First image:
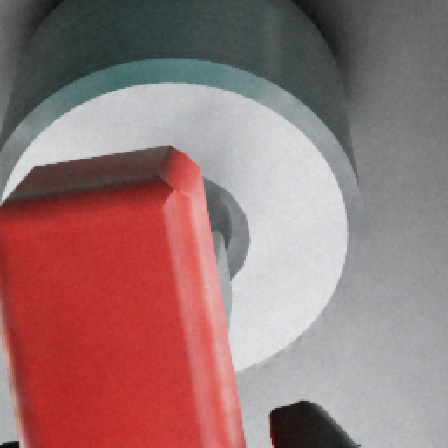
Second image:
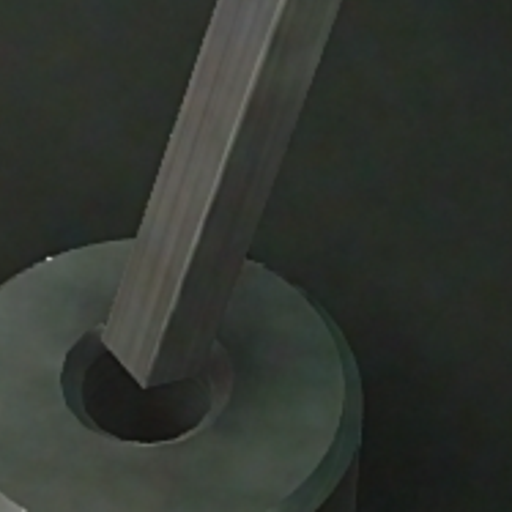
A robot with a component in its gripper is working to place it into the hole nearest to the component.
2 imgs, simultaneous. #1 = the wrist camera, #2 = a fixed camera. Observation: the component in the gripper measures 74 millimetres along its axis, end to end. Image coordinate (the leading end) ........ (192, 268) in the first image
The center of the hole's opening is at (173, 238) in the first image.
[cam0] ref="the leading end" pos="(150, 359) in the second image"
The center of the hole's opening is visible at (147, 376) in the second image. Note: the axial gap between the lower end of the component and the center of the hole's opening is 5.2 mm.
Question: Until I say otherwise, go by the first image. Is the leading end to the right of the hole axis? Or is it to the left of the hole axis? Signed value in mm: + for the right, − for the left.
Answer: 2.3

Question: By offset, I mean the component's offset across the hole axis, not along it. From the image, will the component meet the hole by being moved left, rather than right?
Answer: Yes

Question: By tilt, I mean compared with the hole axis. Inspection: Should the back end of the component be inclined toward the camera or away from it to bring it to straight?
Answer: The back end should be inclined 20° away from the camera.

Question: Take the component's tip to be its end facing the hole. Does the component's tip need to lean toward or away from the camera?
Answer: It needs to lean toward the camera.

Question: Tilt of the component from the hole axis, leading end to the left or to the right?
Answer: Right
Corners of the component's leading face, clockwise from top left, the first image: (151, 239), (222, 228), (233, 298), (163, 308)
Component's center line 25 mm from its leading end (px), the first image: (180, 330)
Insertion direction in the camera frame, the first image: [0.00, -0.42, 0.91]
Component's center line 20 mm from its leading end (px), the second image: (209, 194)
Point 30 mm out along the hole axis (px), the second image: (142, 155)
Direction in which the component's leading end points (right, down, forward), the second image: [-0.27, 0.87, 0.41]
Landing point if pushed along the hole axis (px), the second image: (150, 394)
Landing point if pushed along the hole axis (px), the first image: (193, 243)

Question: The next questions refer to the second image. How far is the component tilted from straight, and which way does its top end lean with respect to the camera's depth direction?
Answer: 10 degrees, top end away from the camera

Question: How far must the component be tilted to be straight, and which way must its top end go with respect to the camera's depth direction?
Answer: 10 degrees, top end toward the camera
